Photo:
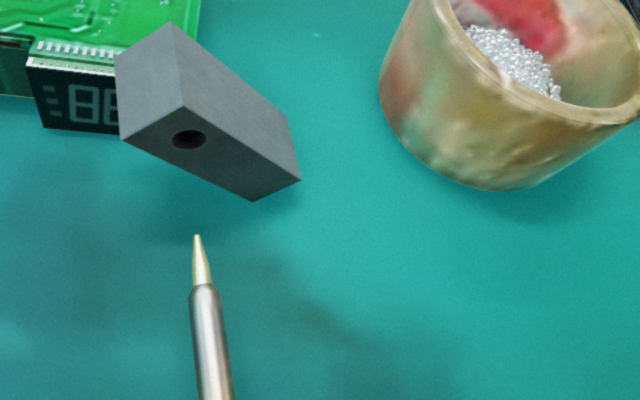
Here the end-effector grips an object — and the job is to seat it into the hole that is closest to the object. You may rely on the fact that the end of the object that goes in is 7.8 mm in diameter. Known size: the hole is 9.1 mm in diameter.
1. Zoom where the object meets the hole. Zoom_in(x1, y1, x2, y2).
zoom_in(40, 100, 300, 360)
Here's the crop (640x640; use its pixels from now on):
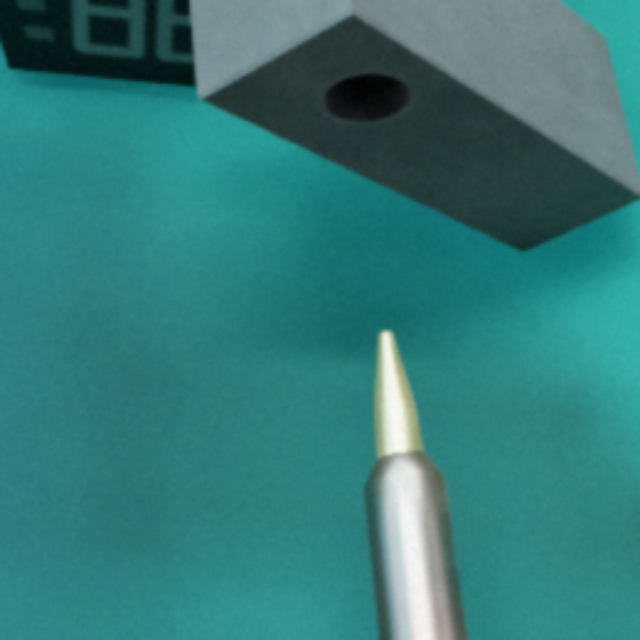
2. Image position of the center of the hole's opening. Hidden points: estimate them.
[367, 98]
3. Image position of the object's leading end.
[385, 330]
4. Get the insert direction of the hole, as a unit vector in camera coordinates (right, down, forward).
[-0.23, -0.89, 0.40]
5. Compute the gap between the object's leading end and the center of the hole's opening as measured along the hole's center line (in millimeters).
26.4
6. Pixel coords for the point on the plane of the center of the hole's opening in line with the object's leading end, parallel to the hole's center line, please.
[353, 110]
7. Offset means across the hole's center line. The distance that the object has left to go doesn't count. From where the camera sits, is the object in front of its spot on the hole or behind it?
behind
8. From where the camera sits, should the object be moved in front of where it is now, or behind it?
in front
